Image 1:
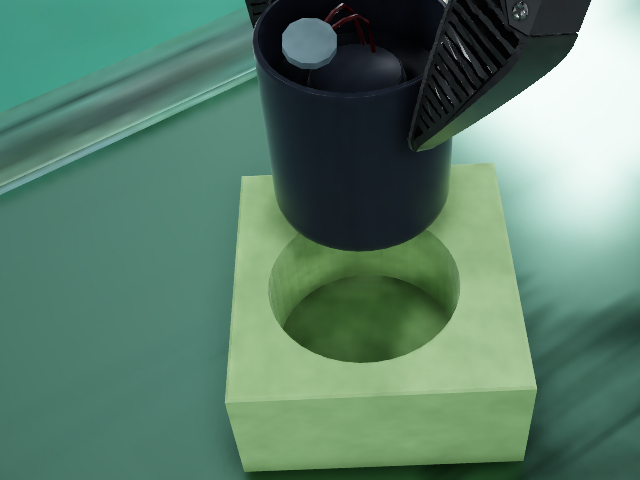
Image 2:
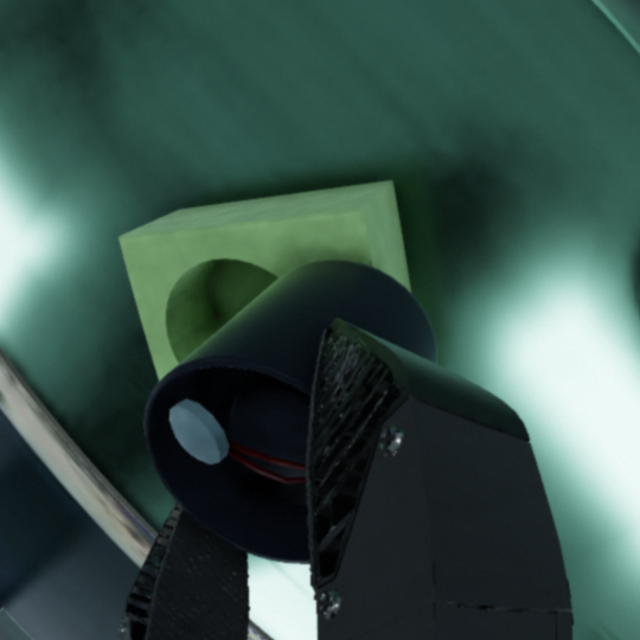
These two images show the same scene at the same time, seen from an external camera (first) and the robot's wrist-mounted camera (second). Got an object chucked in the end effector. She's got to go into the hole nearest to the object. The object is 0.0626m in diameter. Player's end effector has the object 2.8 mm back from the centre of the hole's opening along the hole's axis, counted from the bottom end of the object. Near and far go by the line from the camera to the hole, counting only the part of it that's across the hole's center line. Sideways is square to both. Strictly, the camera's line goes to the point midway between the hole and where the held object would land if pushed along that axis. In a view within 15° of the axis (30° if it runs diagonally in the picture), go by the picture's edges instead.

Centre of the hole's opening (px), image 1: [363, 282]
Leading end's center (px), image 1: [361, 188]
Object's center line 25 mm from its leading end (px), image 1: [359, 136]
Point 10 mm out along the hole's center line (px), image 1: [362, 263]
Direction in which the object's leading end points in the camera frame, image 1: [0.07, 0.66, 0.75]
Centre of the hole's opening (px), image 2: [238, 341]
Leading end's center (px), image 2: [344, 345]
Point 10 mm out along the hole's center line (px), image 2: [225, 353]
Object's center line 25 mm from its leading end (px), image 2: [318, 383]
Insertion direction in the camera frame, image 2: [0.40, -0.22, 0.89]
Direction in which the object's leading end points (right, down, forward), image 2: [0.40, -0.22, 0.89]
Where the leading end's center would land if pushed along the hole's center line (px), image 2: [347, 342]
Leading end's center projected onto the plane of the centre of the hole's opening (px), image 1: [362, 193]

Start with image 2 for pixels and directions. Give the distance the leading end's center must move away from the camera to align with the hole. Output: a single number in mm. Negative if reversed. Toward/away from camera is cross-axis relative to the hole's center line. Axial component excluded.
30

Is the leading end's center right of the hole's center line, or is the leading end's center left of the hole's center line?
Right

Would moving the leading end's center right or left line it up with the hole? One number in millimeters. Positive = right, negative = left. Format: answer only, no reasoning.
-29

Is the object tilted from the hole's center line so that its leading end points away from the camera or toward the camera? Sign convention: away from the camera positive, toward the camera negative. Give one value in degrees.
-0.4
